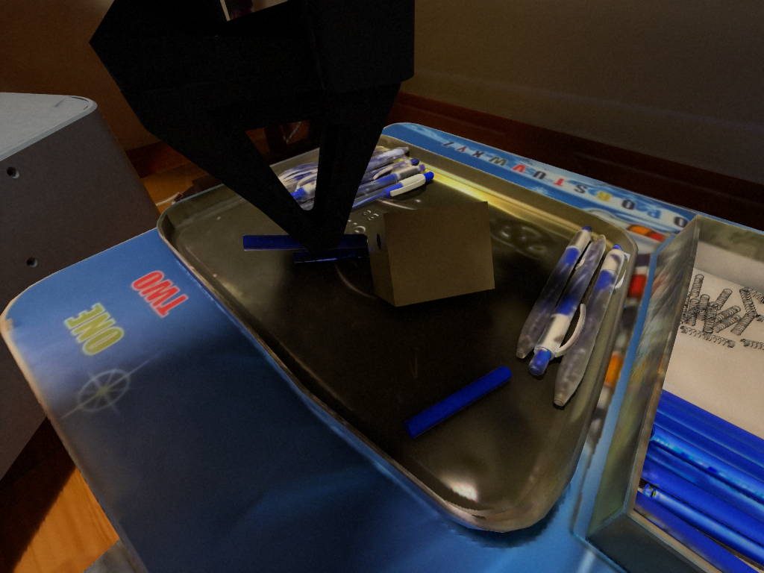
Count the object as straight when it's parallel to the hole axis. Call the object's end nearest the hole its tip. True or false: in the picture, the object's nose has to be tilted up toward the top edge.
True

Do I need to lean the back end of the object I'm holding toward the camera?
No.

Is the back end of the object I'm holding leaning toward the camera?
Yes.

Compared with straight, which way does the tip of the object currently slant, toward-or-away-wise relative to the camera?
Away from the camera

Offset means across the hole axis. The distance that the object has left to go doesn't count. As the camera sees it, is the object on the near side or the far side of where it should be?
the far side

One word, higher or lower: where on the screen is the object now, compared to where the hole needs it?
higher

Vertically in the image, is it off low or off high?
High
